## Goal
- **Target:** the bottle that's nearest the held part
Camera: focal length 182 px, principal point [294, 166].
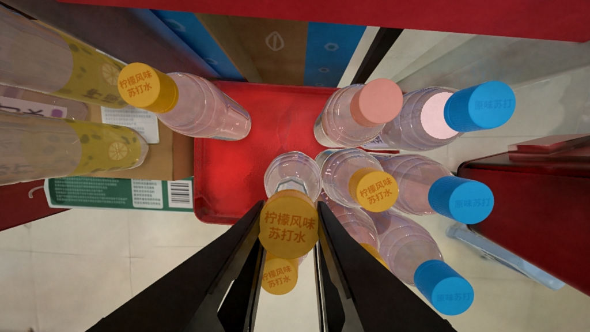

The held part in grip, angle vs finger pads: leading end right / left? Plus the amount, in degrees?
Left, 1°

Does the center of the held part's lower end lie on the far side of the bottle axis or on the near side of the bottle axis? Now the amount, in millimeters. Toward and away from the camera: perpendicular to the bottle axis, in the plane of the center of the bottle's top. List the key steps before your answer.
Leading end at [289, 216], bottle at [291, 196]
Gap along the axis ≈ 29.0 mm
Pushed straight on, it lands at [291, 201]
Its miss has a component of 4.7 px to the far side
Scale that way ≈ 1.35 px/mm
Offset = 4.7 / 1.35 = 3.5 mm
So: Far side, 3.5 mm

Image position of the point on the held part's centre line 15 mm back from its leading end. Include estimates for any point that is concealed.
[288, 225]

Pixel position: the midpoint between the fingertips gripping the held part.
[290, 210]

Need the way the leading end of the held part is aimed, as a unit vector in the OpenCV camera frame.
[0.00, -0.01, 1.00]

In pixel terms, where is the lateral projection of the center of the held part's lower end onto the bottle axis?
[289, 210]

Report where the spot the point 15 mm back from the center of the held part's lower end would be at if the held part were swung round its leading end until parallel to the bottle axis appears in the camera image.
[288, 227]
